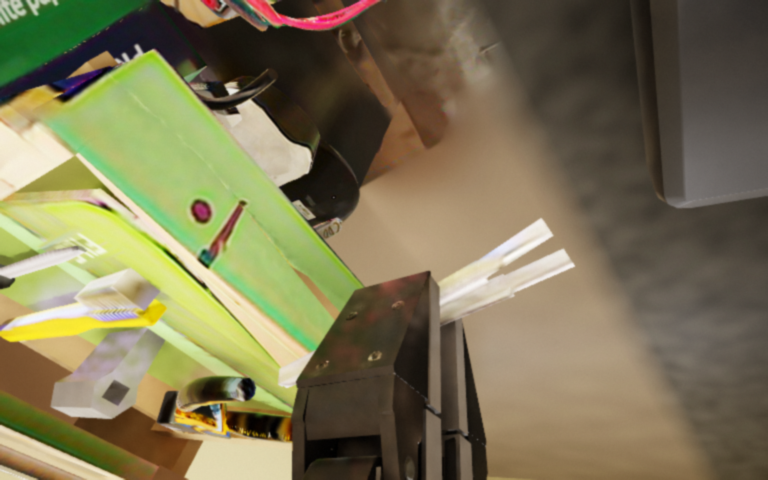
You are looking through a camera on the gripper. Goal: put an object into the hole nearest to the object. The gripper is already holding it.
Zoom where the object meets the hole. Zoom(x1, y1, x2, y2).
zoom(80, 210, 350, 480)
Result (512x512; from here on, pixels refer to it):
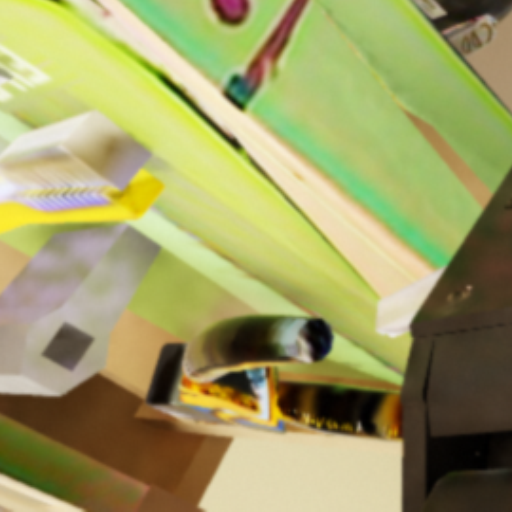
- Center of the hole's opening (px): (68, 346)
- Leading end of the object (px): (383, 319)
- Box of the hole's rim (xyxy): [40, 321, 95, 371]
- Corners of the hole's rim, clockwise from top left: (64, 321), (95, 338), (72, 371), (40, 355)
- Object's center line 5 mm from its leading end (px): (405, 309)
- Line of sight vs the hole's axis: 25°
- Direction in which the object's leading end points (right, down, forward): [-0.84, 0.46, 0.28]
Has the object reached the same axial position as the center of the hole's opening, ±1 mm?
No
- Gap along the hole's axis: 0.100 m
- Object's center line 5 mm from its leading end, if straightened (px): (403, 319)
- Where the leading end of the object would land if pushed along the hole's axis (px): (98, 328)
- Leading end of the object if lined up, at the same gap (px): (355, 344)
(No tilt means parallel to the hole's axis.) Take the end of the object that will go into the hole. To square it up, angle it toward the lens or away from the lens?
Away from the lens
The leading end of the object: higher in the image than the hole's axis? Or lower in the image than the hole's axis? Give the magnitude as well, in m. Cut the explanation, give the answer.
0.004 m higher
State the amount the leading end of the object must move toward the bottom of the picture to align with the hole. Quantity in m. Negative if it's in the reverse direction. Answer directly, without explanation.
0.004
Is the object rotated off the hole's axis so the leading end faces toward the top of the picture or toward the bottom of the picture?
Down
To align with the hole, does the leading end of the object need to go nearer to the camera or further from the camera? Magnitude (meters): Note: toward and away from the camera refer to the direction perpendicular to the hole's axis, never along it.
0.006 m nearer
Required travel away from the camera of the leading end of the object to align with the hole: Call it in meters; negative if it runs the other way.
-0.006
